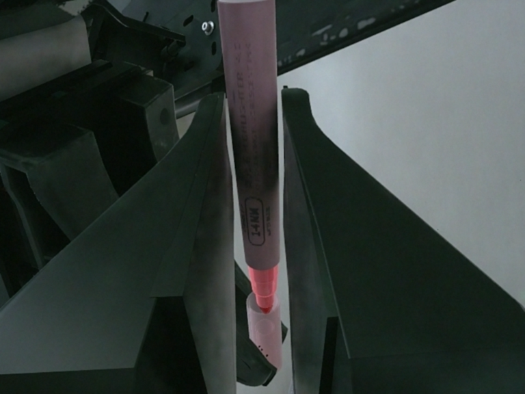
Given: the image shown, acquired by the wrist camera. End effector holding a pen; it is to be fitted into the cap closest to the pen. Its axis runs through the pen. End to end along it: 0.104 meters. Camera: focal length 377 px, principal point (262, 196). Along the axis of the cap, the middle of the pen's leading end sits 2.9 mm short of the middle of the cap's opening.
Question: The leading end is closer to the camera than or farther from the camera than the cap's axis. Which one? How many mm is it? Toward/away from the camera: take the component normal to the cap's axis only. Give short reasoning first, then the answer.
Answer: Leading end at (265, 313), cap at (263, 301)
Gap along the axis ≈ 2.9 mm
Pushed straight in, it lands at (266, 318)
Its miss has a component of 17.4 px closer to the camera
Scale that way ≈ 2.22 px/mm
Offset = 17.4 / 2.22 = 7.8 mm
=> closer, 7.8 mm
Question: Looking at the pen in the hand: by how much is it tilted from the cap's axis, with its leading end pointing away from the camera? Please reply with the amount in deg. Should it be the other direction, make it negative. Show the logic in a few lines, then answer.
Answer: If it were straight, the pen would be seen about 38° from end-on
It's seen about 39° from end-on
Its rear end leans 39 - 38 = 1° farther from the camera, so its leading end points closer to the camera
=> -1
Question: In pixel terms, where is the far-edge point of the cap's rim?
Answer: (262, 290)
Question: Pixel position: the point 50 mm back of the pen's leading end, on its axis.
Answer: (258, 197)
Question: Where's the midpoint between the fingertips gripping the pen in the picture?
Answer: (257, 147)
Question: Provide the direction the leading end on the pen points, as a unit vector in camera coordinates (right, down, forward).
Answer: [0.05, 0.83, 0.56]
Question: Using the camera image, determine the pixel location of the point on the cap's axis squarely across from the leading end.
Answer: (262, 296)
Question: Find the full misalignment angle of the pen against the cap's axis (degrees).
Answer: 1°
